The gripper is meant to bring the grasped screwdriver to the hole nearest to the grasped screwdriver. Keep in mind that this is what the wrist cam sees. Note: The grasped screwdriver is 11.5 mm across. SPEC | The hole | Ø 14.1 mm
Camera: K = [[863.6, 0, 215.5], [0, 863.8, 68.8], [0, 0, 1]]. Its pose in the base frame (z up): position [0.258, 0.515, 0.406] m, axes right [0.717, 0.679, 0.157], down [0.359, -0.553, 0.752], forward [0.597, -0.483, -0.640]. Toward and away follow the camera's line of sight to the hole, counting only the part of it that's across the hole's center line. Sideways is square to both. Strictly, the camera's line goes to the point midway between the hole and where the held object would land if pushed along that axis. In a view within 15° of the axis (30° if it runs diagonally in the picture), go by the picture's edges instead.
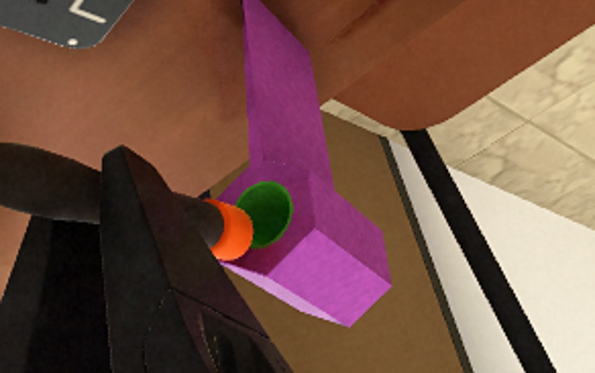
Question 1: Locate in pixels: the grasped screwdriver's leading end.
(231, 233)
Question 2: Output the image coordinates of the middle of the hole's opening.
(261, 214)
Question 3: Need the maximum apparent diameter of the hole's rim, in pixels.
65 px
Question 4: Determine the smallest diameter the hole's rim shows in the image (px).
52 px
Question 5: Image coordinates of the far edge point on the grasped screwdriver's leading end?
(211, 220)
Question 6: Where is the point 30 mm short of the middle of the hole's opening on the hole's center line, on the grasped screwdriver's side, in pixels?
(182, 158)
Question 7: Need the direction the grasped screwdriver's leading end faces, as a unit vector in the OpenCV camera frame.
[0.48, 0.28, 0.83]
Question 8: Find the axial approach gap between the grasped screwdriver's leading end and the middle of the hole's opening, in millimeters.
3.4 mm
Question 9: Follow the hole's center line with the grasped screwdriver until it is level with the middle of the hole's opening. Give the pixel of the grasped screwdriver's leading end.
(239, 238)
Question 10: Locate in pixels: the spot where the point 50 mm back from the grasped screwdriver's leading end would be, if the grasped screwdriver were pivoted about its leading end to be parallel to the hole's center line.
(80, 135)
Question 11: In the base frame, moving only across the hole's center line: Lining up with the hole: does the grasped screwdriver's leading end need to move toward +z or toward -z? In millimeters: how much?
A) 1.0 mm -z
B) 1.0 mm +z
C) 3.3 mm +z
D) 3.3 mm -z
D
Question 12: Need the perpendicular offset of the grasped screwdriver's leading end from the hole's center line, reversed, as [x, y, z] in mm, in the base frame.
[1.4, 6.1, -3.3]
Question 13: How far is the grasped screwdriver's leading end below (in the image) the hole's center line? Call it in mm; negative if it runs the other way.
7.0
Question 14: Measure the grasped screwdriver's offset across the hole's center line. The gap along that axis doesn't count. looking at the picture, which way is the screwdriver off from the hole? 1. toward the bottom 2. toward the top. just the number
1
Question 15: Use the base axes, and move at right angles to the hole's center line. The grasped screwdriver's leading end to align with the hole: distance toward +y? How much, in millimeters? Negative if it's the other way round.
6.1
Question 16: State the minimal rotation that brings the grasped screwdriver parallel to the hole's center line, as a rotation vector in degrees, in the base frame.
[-3, -14, 1]
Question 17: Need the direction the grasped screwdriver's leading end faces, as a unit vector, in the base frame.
[0.94, -0.23, -0.24]
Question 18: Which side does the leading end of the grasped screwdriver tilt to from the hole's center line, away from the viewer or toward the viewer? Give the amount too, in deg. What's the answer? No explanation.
Away, 12°
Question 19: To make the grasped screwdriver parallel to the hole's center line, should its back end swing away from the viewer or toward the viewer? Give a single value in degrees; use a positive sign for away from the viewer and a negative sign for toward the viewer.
12
